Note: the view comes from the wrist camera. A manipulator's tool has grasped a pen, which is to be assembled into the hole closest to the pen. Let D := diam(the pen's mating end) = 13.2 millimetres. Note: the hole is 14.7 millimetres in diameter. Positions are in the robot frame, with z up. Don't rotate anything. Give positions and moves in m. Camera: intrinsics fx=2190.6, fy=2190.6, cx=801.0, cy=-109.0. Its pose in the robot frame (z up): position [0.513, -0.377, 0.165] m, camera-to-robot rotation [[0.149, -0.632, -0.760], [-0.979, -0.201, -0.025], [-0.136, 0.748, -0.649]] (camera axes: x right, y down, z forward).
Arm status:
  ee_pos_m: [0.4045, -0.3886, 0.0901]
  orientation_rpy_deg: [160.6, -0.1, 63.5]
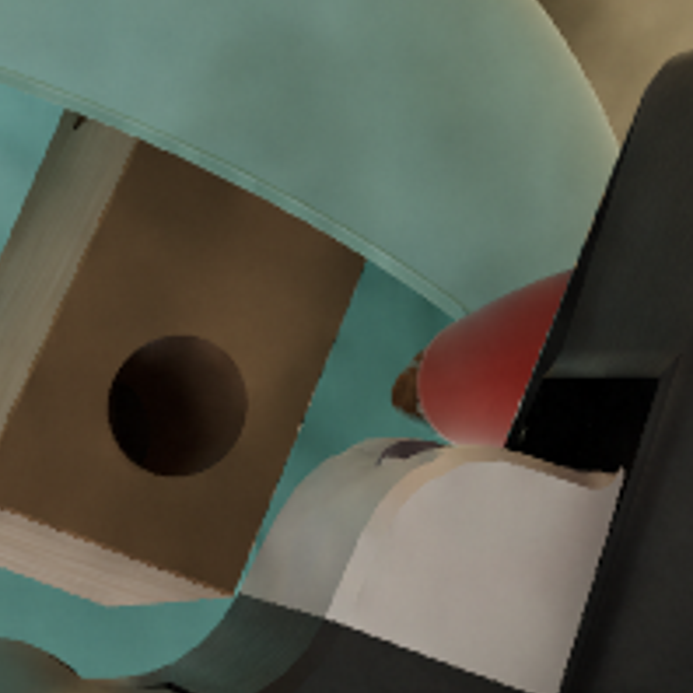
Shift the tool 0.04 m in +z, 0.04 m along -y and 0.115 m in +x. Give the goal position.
[0.5195, -0.4286, 0.1301]

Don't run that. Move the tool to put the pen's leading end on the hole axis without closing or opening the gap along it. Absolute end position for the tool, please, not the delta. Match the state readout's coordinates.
[0.4075, -0.3837, 0.0877]

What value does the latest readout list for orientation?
[160.6, -0.1, 63.5]
